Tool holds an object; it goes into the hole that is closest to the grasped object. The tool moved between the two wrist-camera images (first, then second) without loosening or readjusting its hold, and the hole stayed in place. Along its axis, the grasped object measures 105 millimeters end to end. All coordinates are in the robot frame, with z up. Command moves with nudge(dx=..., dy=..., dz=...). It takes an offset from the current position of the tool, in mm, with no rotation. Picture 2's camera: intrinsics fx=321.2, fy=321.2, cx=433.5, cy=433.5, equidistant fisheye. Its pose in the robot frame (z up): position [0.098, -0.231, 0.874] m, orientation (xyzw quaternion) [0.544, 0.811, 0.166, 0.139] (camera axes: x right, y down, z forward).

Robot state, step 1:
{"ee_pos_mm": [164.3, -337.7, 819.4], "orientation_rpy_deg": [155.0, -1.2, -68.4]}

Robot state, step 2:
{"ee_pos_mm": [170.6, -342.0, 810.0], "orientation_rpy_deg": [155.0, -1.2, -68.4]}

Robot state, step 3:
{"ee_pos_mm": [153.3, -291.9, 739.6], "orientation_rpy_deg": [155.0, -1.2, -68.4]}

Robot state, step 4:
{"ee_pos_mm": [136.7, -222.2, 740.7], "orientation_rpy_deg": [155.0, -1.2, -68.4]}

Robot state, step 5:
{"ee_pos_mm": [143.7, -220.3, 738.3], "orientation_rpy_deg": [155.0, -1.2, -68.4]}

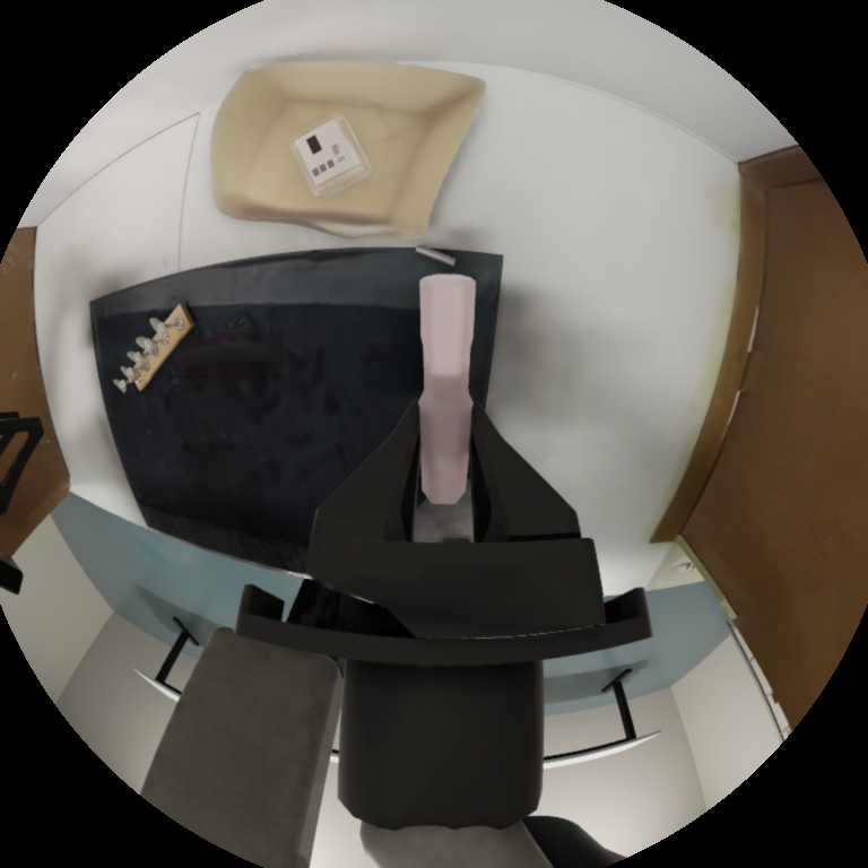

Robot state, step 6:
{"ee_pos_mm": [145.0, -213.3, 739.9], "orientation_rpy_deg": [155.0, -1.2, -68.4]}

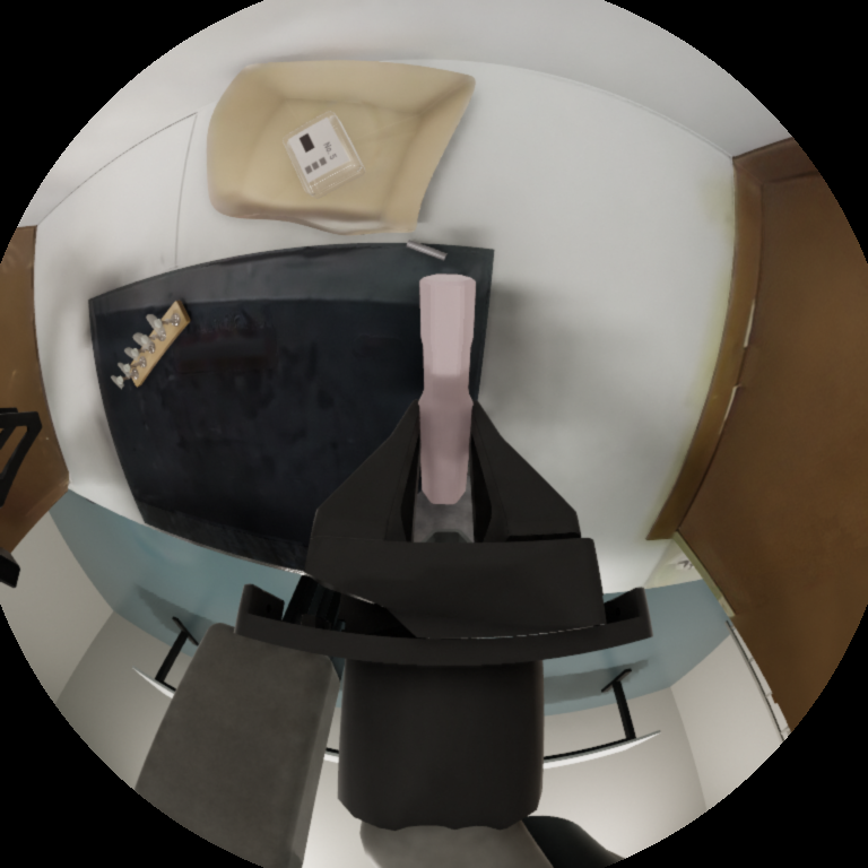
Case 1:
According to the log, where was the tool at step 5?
[143.7, -220.3, 738.3]
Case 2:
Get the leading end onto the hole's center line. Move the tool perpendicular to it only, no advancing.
nudge(dx=-0.1, dy=0.3, dz=0.1)
